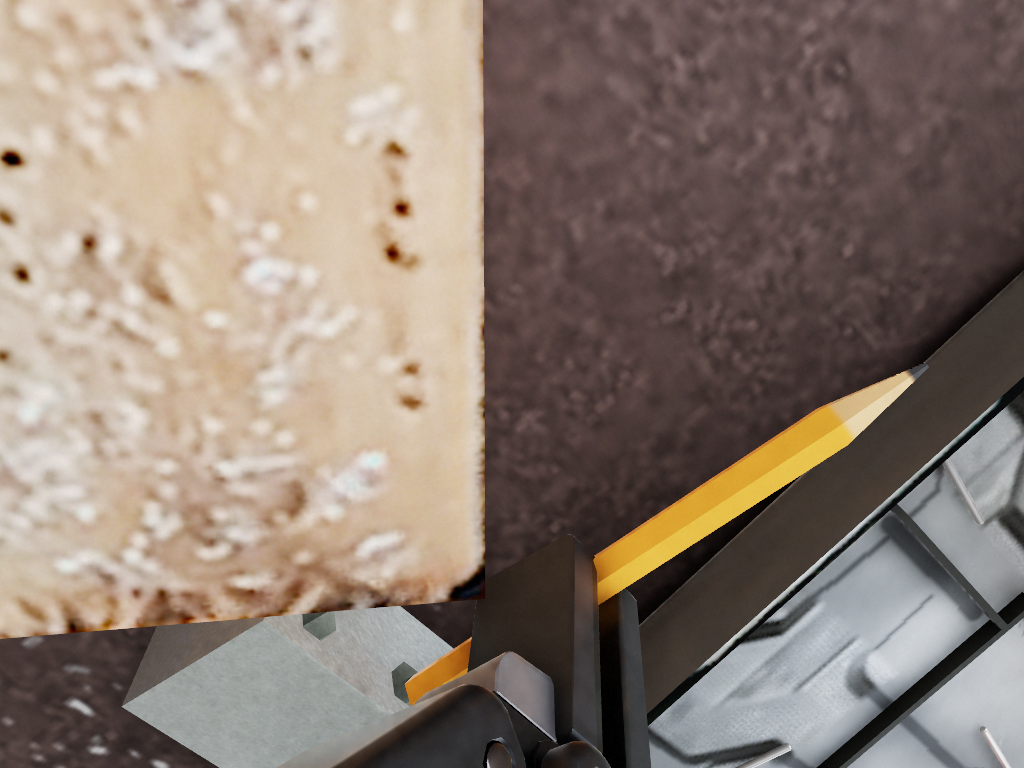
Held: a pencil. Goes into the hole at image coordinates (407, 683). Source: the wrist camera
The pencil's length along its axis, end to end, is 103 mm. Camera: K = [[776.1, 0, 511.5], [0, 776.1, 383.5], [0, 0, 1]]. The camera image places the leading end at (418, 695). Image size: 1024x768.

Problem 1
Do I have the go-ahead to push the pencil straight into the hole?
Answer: No. Swing the pencil's back end 6.8° down in the image and 11.8° towards the camera, pivoting on its leading end. Shift the pencil 2.9 mm up in the image and 10.6 mm away from the camera. Then push it straight in.
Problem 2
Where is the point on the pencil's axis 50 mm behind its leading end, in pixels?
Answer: (641, 550)
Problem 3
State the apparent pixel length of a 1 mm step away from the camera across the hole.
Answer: 3.5
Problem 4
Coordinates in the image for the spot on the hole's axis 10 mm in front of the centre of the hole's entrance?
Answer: (441, 667)
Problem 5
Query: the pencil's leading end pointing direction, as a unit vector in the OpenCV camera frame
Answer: [-0.78, 0.58, 0.23]
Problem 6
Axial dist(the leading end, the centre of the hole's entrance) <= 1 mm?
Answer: No
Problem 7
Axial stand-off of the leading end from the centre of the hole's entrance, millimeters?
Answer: 11.6 mm
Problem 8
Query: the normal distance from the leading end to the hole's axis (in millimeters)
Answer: 11.0 mm
